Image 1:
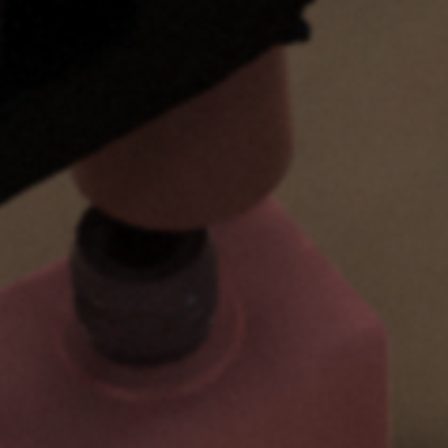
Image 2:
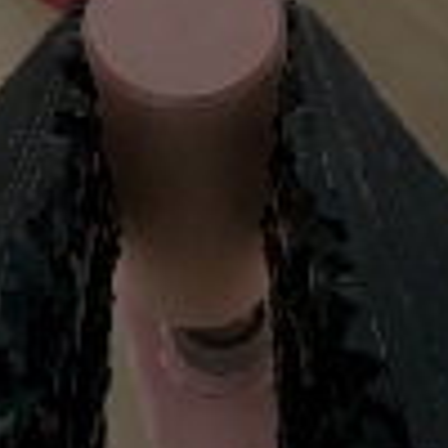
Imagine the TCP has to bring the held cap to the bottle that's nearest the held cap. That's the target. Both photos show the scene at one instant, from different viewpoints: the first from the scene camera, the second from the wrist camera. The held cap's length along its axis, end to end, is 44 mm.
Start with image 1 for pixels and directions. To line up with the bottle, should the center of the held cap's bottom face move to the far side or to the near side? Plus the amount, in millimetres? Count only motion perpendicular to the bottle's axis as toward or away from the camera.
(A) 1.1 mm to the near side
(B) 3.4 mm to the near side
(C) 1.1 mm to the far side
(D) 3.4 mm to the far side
B

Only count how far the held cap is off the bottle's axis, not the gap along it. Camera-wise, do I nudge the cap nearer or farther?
nearer
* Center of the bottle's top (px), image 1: (141, 233)
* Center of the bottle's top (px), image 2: (221, 309)
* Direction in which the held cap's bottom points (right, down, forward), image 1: [0.05, 0.68, 0.73]

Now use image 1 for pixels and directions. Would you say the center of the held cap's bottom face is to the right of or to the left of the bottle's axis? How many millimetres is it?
3.4 mm right
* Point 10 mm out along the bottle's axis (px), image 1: (134, 144)
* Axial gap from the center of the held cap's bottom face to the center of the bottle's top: 6.0 mm
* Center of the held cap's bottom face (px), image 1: (179, 143)
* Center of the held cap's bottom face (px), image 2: (196, 255)
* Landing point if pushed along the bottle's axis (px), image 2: (197, 277)
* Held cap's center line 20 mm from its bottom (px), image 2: (191, 170)
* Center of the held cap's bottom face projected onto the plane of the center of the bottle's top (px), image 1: (183, 197)
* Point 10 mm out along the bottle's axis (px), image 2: (220, 274)
